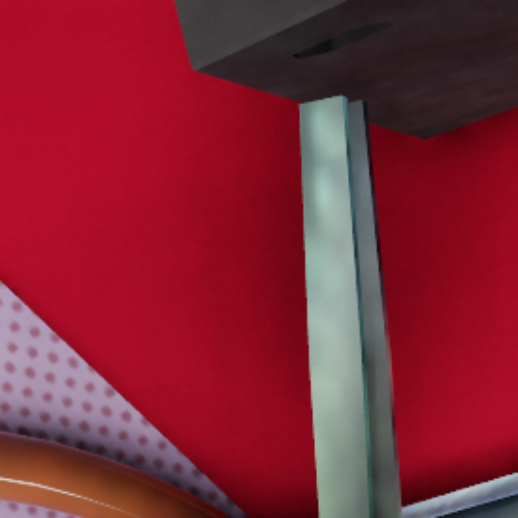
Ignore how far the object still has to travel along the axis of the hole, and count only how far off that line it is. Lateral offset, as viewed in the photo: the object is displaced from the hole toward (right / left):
Left
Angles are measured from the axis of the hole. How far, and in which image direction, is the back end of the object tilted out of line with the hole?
9° to the left
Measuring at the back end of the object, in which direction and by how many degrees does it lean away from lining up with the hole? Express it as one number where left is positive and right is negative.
+9°
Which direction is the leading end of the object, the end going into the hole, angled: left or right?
right
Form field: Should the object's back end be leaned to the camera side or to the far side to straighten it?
The back end should be leaned 2° to the far side.
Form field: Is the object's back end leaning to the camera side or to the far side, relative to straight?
The back end leans 2° to the camera side.
